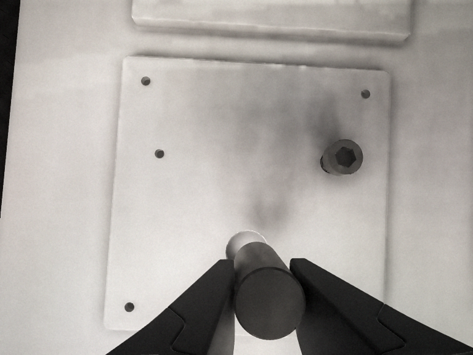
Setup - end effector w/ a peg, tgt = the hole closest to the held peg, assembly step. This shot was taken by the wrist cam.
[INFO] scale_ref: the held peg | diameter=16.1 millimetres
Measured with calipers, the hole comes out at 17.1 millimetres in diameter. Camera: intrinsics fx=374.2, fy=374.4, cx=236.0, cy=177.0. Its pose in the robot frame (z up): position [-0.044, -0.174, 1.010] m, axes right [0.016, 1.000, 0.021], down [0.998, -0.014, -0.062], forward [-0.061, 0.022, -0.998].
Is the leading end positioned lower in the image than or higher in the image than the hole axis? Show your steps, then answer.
Leading end at [256, 264], hole at [247, 252]
Gap along the axis ≈ 16.9 mm
Pushed straight in, it lands at [253, 257]
Its miss has a component of 5.1 px down in the image
Scale that way ≈ 2.54 px/mm
Offset = 5.1 / 2.54 = 2.0 mm
Answer: lower

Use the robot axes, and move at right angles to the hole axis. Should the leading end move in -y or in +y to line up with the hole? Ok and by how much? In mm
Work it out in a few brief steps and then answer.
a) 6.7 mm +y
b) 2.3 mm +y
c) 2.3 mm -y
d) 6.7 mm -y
Move right ≈ -2.3 mm, along [0.02, 1.00, 0.00]
Move down in the image ≈ -2.0 mm, along [1.00, -0.02, 0.00]
y: -2.3 × 1.0 + -2.0 × -0.02 = -2.3 mm
Answer: c

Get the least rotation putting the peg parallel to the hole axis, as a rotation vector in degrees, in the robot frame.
[-1, 0, 0]

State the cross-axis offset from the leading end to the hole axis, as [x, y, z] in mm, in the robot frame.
[-2.1, -2.3, 0.0]

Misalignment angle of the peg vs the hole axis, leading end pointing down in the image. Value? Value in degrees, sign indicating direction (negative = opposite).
0

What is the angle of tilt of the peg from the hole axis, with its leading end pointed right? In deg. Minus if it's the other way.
1

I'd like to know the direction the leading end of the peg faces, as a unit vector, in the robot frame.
[-0.01, 0.01, -1.00]

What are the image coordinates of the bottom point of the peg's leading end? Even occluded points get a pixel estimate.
[256, 287]

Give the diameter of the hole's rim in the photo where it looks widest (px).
44

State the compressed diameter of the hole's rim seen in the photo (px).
43

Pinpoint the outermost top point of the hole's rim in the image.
[247, 230]

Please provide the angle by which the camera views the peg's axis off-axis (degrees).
10

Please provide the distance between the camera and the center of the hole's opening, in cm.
15.2 cm

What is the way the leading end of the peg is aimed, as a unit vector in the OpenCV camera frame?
[-0.01, 0.06, 1.00]

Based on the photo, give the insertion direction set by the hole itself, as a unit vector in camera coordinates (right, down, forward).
[-0.02, 0.06, 1.00]

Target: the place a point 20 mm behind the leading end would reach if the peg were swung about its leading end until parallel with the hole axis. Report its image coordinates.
[261, 275]
